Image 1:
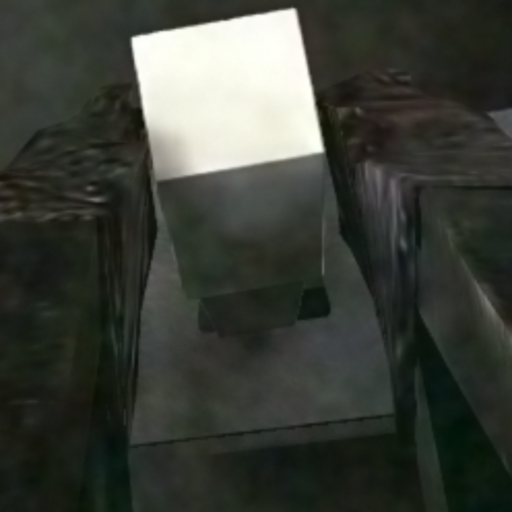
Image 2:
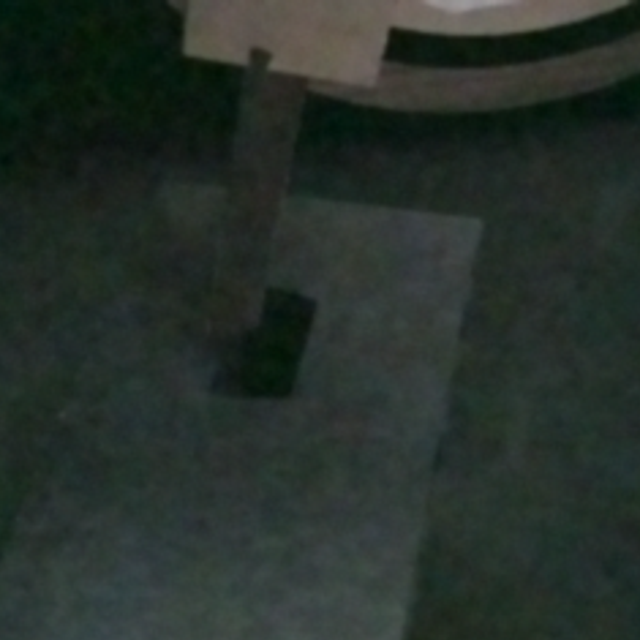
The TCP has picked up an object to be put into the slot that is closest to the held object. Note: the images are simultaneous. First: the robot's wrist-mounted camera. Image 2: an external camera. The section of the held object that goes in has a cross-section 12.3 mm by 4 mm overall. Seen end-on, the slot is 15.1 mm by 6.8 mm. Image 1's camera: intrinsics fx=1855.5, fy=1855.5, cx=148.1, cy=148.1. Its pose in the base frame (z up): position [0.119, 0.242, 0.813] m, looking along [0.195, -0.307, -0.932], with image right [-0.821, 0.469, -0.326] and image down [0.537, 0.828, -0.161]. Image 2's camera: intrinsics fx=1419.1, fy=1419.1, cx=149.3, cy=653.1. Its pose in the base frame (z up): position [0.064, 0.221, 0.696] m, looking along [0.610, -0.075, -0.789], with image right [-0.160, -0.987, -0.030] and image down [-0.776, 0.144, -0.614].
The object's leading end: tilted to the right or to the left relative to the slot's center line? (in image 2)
left

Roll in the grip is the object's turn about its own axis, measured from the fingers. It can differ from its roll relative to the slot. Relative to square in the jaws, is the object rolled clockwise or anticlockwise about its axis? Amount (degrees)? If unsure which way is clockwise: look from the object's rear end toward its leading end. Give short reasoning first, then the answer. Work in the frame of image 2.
Across its leading end, its midline runs from (213, 295) to (260, 303)
Square in the fingers, that would run from (214, 293) to (260, 306)
So it's rolled about 6° anticlockwise
=> anticlockwise, 6 degrees

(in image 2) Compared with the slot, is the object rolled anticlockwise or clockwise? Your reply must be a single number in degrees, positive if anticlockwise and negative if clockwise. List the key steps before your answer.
Across its leading end, its midline runs from (213, 295) to (260, 303)
Matched to the slot, that would run from (214, 294) to (260, 305)
So it's rolled about 5° anticlockwise
=> 5

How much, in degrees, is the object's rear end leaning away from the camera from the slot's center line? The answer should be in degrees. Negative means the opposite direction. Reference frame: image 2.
-16

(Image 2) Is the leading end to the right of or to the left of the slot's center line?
left

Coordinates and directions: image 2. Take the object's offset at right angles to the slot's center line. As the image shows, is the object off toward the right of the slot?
No

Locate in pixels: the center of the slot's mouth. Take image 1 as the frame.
(261, 294)

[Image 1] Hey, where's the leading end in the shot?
(254, 314)

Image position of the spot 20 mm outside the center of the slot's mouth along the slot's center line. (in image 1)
(207, 277)

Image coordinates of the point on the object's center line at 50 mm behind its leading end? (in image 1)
(235, 163)

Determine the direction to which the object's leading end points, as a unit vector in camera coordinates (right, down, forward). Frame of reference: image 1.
[0.09, 0.33, 0.94]

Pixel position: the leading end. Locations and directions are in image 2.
(237, 299)

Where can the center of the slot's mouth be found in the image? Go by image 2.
(266, 341)

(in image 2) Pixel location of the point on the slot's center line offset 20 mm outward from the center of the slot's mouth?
(275, 131)

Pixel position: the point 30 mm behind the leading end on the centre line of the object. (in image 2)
(286, 21)

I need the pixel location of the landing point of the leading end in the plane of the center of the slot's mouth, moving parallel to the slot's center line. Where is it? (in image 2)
(236, 338)

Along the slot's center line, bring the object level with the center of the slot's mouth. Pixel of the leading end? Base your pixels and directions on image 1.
(264, 317)

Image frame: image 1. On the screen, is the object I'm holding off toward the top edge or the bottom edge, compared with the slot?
bottom

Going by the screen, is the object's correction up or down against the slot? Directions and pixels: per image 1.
The correction is up on the screen.
